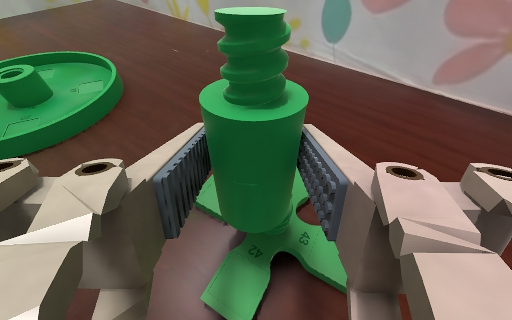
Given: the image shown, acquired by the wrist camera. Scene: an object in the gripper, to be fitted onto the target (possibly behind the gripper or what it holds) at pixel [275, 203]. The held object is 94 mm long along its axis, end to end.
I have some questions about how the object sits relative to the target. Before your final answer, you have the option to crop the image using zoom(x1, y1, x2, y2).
zoom(140, 80, 350, 290)
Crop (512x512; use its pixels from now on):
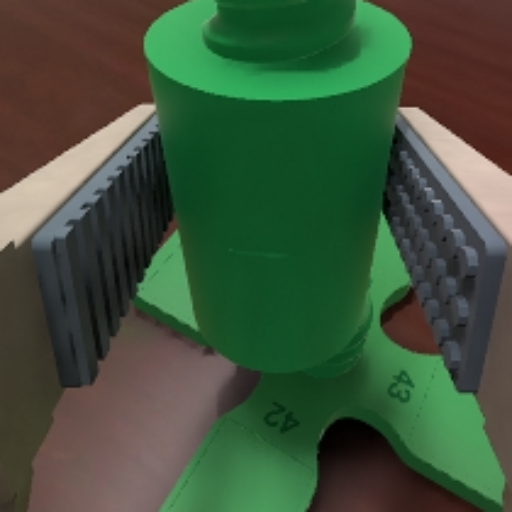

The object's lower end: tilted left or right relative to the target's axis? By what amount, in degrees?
2° right

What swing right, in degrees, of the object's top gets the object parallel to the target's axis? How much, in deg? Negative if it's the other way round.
2

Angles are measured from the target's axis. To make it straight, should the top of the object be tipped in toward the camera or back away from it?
It should be tipped 8 degrees in toward the camera.

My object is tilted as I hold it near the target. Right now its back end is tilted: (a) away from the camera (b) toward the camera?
a

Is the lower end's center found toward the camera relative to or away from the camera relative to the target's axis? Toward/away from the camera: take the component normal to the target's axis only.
toward

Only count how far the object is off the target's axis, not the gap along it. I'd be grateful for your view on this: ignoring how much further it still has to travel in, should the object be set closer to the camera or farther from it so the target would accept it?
farther

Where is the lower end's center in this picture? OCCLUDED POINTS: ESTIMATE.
[278, 294]

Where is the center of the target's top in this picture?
[330, 301]

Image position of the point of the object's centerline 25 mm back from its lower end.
[278, 221]

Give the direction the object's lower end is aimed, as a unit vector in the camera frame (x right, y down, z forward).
[0.00, 0.75, 0.66]

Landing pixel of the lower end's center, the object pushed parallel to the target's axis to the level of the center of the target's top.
[278, 316]

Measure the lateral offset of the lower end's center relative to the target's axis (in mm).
14.9
